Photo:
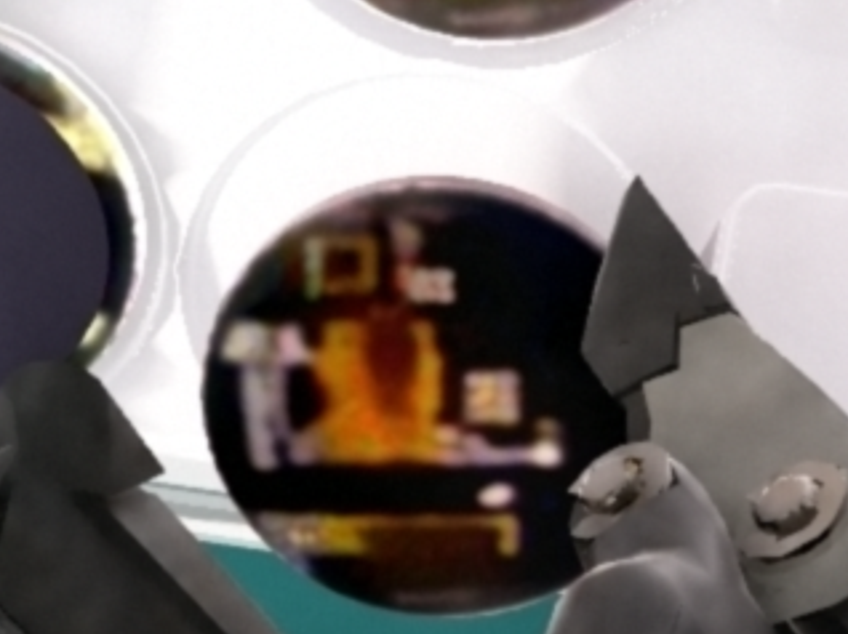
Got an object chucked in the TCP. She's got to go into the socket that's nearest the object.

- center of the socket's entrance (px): (426, 302)
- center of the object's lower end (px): (439, 395)
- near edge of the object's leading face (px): (475, 175)
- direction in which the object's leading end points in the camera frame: [0.09, -0.32, 0.94]
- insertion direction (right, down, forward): [0.11, -0.40, 0.91]
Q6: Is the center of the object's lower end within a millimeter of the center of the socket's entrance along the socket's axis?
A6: no
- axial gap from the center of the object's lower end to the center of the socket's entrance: 12 mm
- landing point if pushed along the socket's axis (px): (448, 334)
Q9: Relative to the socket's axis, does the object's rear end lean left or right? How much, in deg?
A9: 0 degrees
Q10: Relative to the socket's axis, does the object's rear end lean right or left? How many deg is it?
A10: 0 degrees
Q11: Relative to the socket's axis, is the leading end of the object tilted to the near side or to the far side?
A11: far side
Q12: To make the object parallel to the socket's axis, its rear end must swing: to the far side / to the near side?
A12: far side
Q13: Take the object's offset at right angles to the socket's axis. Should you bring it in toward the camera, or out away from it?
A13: In toward the camera
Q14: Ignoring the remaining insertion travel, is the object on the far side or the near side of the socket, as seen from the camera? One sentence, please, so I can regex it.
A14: It is on the far side.
